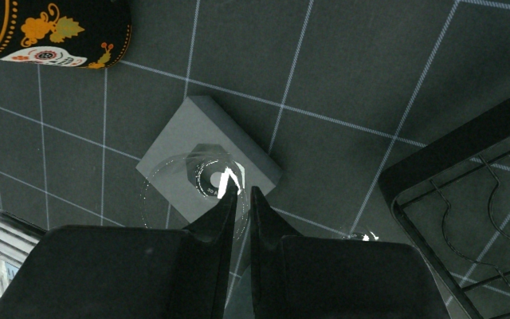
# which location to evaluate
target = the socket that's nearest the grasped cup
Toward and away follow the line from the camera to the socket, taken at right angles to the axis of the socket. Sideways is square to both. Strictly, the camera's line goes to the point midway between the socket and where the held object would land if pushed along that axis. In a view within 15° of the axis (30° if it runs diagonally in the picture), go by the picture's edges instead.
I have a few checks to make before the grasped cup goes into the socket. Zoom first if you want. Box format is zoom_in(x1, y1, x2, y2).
zoom_in(130, 130, 300, 300)
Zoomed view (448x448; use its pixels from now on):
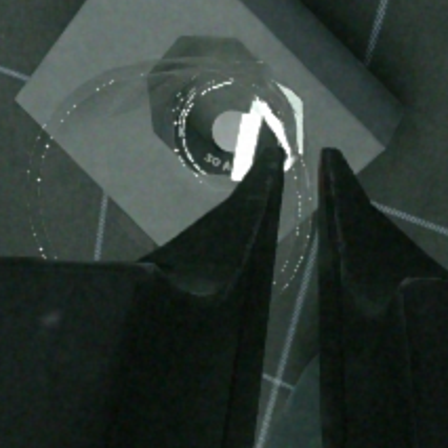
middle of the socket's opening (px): (213, 107)
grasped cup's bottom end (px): (238, 126)
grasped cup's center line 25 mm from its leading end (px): (219, 147)
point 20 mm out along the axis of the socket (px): (186, 127)
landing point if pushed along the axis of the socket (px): (252, 115)
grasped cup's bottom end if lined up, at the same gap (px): (197, 119)
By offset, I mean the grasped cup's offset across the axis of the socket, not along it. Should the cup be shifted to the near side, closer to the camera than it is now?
No
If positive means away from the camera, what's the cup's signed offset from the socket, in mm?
-10.5 mm
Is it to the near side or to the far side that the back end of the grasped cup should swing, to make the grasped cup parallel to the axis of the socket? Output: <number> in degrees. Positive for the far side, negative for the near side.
14
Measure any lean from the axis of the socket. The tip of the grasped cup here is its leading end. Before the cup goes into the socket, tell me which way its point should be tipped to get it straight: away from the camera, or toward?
Toward
